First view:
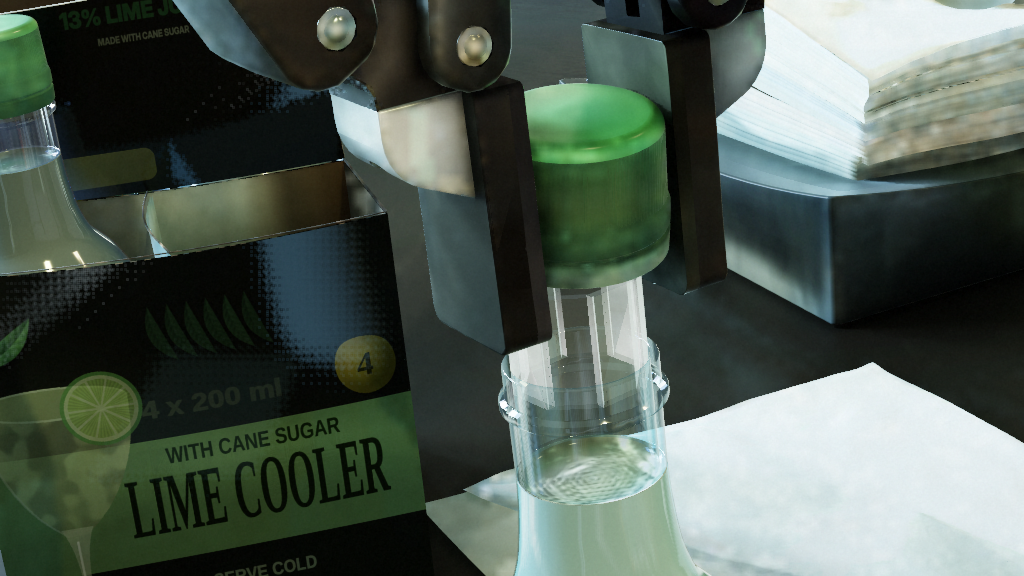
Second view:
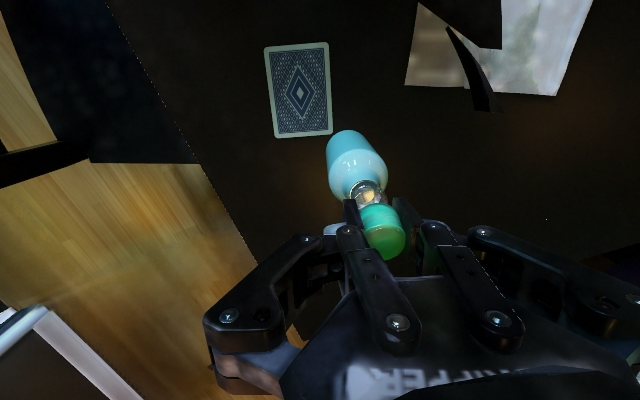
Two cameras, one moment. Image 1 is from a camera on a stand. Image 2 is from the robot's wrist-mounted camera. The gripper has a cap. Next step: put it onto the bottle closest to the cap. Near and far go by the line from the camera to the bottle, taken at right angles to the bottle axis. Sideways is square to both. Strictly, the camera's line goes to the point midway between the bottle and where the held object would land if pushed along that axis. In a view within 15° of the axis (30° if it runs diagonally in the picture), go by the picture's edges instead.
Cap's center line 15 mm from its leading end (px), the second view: (381, 237)
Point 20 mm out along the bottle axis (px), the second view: (380, 232)
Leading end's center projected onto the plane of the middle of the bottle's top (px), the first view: (581, 274)
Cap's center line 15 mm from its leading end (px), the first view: (576, 150)
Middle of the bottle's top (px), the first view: (570, 273)
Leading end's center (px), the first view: (578, 247)
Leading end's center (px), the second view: (375, 221)
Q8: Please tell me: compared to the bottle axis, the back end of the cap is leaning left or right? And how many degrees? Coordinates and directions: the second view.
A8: Left, 3°
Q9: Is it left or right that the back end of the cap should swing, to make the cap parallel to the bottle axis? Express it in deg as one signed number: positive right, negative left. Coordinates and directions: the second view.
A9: 3
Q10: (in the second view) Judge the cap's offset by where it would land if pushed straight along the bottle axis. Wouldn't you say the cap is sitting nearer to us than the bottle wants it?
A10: No
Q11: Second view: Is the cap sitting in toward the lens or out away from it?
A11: out
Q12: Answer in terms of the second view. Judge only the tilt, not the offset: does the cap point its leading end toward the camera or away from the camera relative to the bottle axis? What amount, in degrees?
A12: Toward, 7°
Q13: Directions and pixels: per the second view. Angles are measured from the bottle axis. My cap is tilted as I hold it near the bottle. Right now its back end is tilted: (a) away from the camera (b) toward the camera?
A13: a
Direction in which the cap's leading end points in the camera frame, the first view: [0.04, 0.88, 0.47]
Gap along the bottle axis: 4.1 mm
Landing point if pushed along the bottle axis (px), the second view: (374, 218)
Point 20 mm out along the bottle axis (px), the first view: (556, 139)
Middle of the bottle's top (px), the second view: (373, 215)
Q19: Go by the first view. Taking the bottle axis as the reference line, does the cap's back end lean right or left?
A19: Right
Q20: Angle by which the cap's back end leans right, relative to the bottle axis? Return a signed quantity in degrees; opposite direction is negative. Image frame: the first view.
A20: 4
